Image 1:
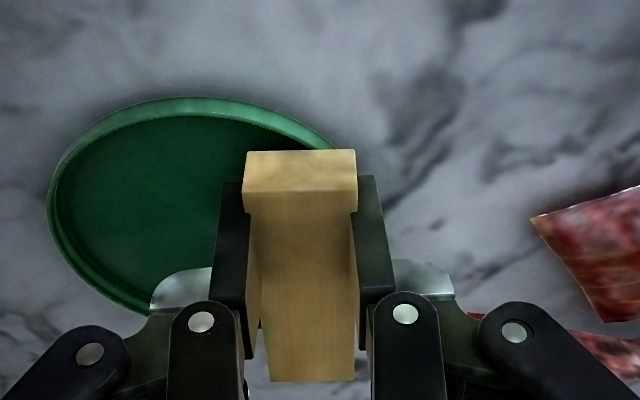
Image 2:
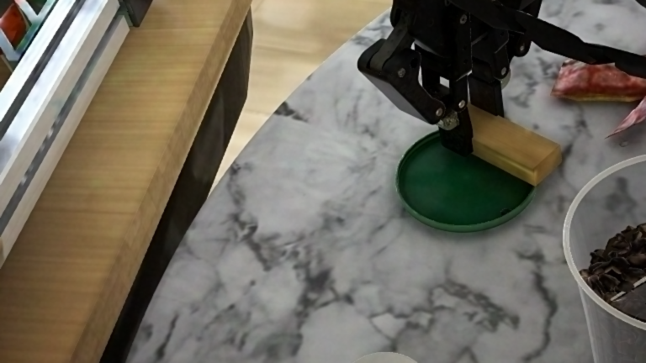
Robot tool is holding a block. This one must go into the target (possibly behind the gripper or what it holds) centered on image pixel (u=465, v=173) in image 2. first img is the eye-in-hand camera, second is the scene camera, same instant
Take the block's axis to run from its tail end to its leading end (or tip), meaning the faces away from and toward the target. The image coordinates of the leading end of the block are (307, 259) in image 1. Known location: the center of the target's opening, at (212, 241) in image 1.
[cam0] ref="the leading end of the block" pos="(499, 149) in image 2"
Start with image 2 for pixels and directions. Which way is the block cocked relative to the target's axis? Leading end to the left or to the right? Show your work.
Leading end at (499, 149)
10 mm back along its center line: (497, 137)
If it were straight, that would be at (498, 138)
The difference has a component of 0.6 px to the left
At about 1.67 px/mm, that's 0.6 / 1.67 = 0.4 mm
Its tail end leans asin(0.4 / 10) = 2° that way, so its leading end points to the right
Final answer: right

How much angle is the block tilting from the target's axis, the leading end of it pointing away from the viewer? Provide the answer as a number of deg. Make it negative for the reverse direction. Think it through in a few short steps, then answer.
If it were straight, the block would be seen about 45° from end-on
It's seen about 47° from end-on
Its tail end leans 47 - 45 = 2° away from the viewer, so its leading end points toward the viewer
Final answer: -2

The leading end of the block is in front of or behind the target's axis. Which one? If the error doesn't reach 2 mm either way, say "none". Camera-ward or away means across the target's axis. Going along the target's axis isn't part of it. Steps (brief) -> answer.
Image 2: leading end at (499, 149), target at (465, 173)
Image 1: leading end at (307, 259), target at (212, 241)
Let g be the gap along the axis, d the offset away from image 2's camera, and s the offset to the right in image 2
s ≈ 21.8 mm
In image 2 it looks 11.8 mm out along the axis: 0.69 g + 0.72 d - 0.02 s = 11.8
In image 1 it looks 1.4 mm out along the axis: 0.75 g - 0.56 d + 0.34 s = 1.4
Solving: g = 2.7 mm, d = 14.4 mm
Final answer: behind

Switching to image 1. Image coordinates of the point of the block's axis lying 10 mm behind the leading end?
(306, 288)

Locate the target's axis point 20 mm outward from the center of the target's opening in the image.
(203, 302)

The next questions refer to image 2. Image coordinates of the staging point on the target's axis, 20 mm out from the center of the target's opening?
(462, 149)

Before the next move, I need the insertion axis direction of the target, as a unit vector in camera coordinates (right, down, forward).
[0.19, 0.68, 0.71]

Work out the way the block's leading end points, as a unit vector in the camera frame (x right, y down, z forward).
[0.22, 0.70, 0.68]

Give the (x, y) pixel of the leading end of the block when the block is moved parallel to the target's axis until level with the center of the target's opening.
(499, 152)

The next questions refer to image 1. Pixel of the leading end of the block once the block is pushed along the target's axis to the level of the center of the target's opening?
(307, 251)

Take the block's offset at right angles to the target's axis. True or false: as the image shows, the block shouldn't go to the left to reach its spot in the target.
False

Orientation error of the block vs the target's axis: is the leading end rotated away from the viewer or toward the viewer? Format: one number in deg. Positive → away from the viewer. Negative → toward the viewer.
+2

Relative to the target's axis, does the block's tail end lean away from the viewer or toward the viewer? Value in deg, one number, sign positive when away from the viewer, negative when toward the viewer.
-2
